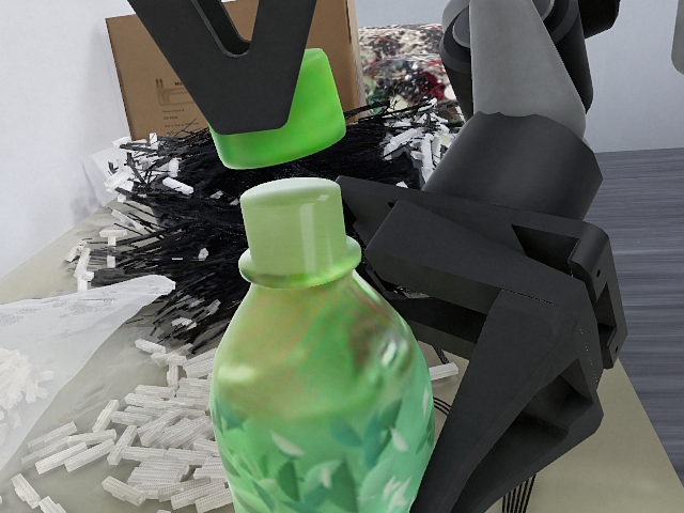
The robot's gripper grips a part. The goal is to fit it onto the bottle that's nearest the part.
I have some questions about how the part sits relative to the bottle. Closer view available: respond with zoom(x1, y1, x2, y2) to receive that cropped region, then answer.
zoom(200, 80, 390, 270)
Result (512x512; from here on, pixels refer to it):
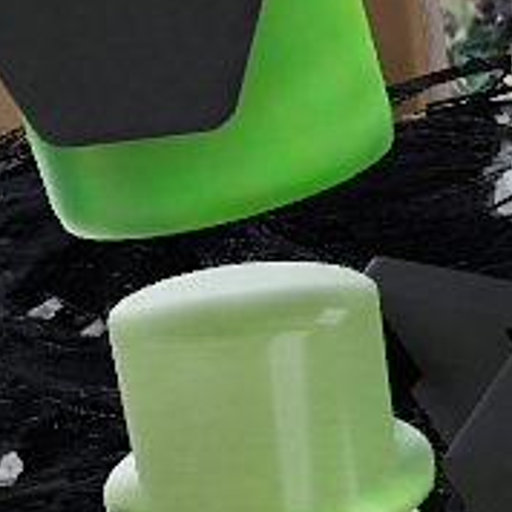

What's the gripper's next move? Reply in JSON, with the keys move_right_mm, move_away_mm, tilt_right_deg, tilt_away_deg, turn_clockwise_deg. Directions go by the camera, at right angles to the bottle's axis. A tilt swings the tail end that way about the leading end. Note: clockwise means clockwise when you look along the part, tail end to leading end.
{"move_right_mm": -0.2, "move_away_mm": -0.6, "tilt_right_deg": 8, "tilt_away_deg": 0, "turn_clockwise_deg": 0}

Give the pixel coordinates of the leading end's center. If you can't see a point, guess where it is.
(227, 177)

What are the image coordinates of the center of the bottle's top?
(242, 302)

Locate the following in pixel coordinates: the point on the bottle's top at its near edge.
(248, 346)

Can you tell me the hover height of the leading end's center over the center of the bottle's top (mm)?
11 mm

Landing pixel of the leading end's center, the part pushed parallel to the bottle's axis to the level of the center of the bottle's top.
(244, 299)
